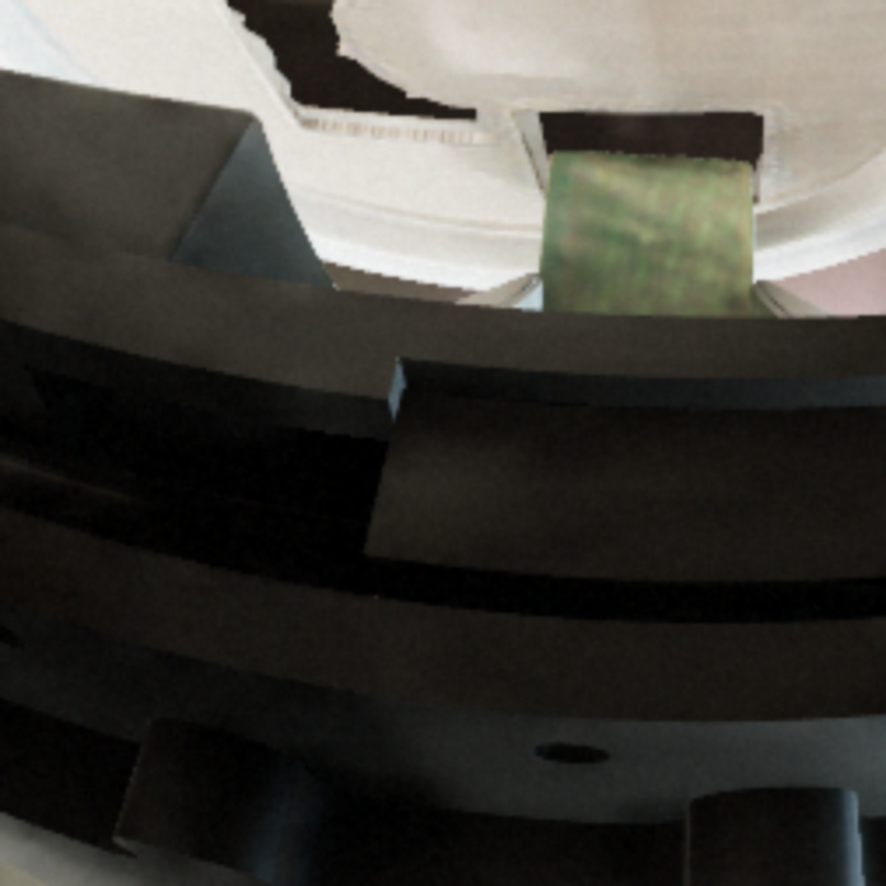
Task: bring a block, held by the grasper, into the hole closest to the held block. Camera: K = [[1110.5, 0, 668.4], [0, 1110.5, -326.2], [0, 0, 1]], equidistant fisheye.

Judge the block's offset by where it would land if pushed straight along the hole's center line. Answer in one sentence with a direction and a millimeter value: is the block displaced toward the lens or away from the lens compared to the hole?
It is displaced 3.7 mm away from the lens.
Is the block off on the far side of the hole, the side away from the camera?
Yes
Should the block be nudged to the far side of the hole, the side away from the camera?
No
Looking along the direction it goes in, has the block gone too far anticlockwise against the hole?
No
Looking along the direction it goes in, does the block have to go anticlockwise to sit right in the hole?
Yes
